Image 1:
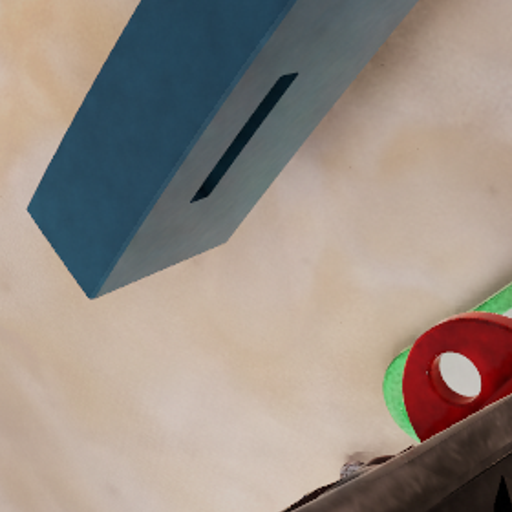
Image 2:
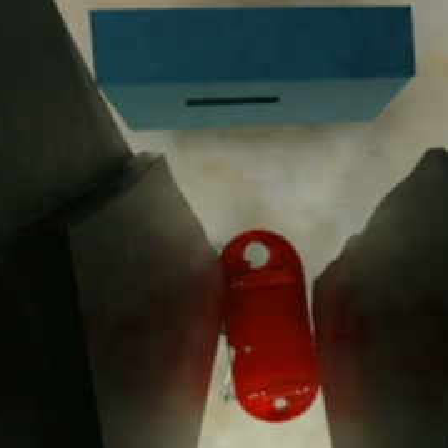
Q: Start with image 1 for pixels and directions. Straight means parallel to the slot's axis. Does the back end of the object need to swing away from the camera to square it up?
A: Yes
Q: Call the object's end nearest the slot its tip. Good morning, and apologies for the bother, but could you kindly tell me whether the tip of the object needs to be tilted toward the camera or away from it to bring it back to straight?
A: Toward
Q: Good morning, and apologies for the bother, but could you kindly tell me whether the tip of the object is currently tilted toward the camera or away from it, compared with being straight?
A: Away
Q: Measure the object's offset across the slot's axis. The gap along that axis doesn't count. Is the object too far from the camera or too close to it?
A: Too close to the camera, by 2.4 mm.
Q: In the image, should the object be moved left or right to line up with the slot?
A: Left
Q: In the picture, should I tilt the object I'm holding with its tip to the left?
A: No
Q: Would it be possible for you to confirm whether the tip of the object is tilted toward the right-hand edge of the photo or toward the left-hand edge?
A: It is tilted toward the left-hand edge.
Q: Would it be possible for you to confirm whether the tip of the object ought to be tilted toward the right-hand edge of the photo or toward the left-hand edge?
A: It ought to be tilted toward the right-hand edge.
